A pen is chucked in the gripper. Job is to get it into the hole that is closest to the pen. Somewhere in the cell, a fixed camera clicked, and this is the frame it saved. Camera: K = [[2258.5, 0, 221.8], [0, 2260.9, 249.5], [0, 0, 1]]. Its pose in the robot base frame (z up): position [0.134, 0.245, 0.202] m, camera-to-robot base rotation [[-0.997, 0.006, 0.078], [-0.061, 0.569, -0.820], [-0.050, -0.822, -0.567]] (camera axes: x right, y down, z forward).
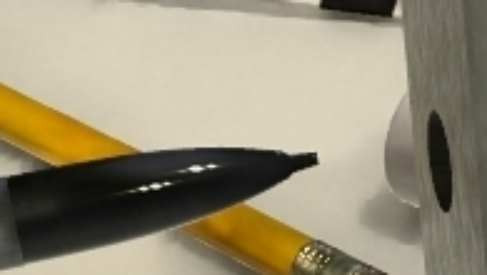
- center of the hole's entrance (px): (439, 161)
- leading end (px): (317, 158)
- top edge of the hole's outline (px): (433, 109)
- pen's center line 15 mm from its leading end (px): (159, 191)
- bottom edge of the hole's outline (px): (446, 213)
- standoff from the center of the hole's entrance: 12 mm
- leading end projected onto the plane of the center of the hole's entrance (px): (438, 142)
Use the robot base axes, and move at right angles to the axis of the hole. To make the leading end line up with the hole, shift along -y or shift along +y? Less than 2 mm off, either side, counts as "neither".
neither
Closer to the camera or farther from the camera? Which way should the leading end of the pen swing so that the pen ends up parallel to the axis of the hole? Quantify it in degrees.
2° farther
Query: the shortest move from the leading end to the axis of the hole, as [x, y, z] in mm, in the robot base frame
[-0.1, 0.3, -1.9]
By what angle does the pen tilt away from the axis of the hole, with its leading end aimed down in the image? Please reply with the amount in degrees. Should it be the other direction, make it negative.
-4
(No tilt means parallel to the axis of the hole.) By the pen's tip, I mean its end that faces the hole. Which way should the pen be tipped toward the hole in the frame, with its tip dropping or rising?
dropping
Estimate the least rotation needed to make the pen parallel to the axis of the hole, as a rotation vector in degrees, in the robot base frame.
[1, -4, -1]
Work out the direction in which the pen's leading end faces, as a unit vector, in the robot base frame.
[-0.97, -0.24, 0.08]
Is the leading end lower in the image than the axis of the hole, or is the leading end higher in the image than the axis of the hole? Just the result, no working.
higher
